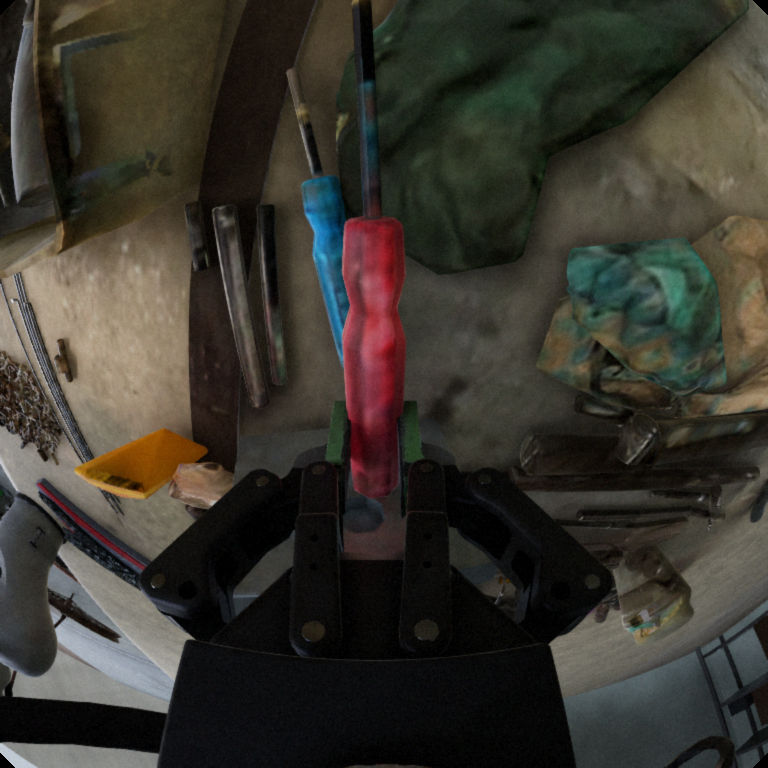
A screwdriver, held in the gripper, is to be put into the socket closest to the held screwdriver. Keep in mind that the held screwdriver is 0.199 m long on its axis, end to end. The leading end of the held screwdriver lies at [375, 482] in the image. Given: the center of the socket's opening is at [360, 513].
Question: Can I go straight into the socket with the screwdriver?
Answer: Not yet. Swing the screwdriver's back end 3° away from the camera, pivoting on its leading end. Shift the screwdriver 7.9 mm left and 7.7 mm towards the camera. Then guide it straight in.
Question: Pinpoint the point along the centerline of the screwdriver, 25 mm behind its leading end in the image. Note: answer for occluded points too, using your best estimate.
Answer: [374, 447]
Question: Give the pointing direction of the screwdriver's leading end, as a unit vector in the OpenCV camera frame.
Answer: [0.00, 0.82, 0.57]
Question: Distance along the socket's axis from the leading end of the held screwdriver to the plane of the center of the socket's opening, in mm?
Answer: 15.5 mm
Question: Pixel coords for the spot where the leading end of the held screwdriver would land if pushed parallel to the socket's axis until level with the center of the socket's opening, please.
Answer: [375, 502]
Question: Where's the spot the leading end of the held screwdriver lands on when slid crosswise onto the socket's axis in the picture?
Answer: [359, 494]
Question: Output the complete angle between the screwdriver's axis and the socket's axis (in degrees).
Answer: 3
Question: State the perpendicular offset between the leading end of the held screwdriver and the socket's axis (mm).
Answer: 11.0
